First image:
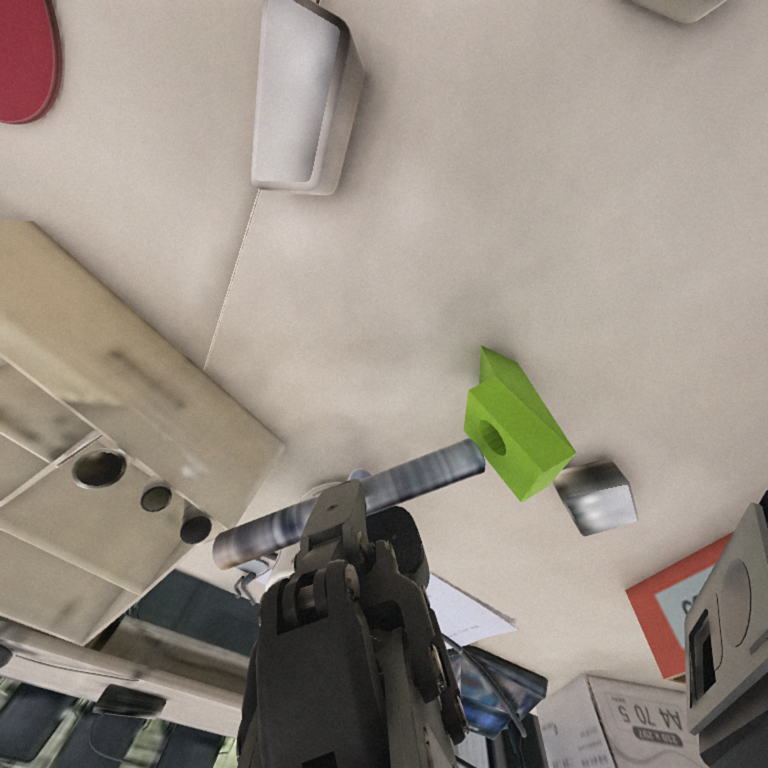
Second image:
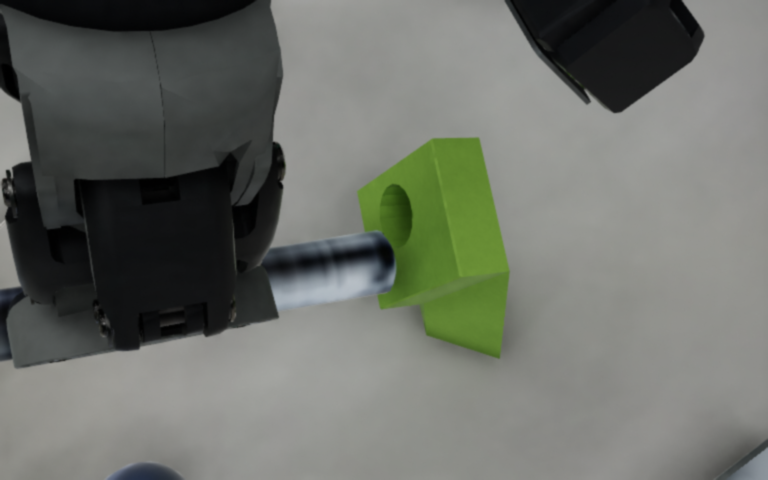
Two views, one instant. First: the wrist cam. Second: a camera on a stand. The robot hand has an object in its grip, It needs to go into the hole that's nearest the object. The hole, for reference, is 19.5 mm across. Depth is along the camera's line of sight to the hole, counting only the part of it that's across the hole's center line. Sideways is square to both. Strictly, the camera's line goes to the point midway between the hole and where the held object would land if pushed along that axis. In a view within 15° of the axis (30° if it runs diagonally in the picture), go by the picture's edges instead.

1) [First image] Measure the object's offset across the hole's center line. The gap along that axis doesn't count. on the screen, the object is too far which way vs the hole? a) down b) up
a
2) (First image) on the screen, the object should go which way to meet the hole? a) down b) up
b
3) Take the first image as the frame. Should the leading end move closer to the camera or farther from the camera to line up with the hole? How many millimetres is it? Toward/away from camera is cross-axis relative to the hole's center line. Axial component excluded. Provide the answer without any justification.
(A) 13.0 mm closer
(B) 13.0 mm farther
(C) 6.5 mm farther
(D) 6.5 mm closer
A
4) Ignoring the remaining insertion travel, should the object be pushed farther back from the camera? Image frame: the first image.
No.
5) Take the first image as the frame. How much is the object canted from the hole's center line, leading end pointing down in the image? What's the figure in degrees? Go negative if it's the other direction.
7.6
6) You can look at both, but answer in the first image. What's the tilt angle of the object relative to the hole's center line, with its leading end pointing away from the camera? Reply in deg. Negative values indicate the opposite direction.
-4.4
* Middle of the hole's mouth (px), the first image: (491, 437)
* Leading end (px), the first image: (478, 453)
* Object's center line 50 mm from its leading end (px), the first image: (391, 487)
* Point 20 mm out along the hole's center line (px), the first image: (457, 456)
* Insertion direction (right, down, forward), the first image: [0.89, -0.43, 0.16]
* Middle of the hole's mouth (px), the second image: (395, 215)
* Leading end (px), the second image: (387, 260)
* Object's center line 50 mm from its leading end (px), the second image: (223, 288)
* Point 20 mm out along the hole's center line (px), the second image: (337, 220)
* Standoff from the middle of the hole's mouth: 5.6 mm
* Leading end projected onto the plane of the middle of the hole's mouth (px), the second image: (403, 258)
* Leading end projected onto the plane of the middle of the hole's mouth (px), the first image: (487, 448)
